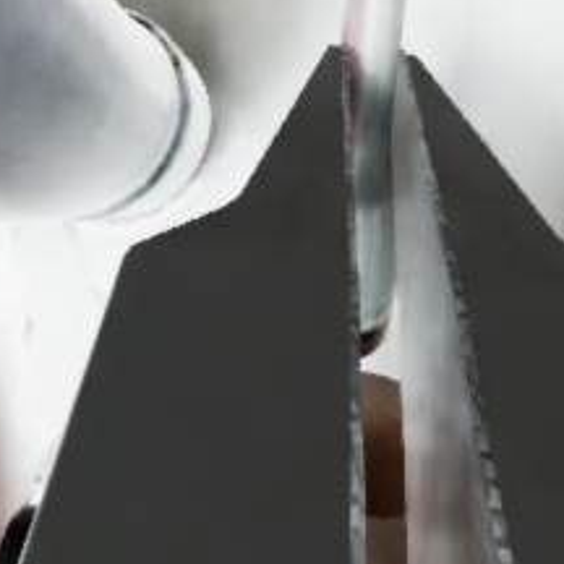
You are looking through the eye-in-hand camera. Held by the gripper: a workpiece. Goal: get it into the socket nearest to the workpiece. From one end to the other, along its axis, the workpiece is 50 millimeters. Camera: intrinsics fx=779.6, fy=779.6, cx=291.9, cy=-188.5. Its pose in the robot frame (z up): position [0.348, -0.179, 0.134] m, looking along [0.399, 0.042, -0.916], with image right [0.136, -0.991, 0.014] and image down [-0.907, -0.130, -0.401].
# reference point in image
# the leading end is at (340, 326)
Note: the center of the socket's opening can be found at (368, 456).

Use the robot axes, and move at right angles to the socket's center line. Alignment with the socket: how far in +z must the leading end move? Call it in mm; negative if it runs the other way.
9.1
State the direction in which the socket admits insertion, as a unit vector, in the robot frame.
[-0.89, 0.00, -0.45]
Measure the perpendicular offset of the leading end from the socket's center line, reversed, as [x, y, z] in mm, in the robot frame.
[-4.6, -2.8, 9.1]
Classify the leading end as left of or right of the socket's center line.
left
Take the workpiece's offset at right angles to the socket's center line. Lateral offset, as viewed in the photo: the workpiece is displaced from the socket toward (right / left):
Left
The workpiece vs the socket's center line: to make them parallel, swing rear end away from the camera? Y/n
yes
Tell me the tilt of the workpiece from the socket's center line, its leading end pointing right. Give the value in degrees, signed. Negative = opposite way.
0
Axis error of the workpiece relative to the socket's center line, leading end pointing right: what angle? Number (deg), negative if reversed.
0
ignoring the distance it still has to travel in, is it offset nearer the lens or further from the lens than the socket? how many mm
further from the lens, 9.8 mm
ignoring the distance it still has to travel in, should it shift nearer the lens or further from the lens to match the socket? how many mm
nearer the lens, 9.8 mm
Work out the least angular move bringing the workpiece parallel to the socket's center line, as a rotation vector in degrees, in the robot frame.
[0, 4, 0]
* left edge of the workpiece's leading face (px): (292, 314)
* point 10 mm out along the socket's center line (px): (383, 347)
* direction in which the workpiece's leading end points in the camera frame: [-0.11, 0.99, 0.13]
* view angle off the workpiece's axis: 50 degrees
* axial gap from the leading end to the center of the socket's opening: 3.7 mm
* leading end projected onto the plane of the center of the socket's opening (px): (335, 361)
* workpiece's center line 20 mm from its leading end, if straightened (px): (366, 131)
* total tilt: 4 degrees
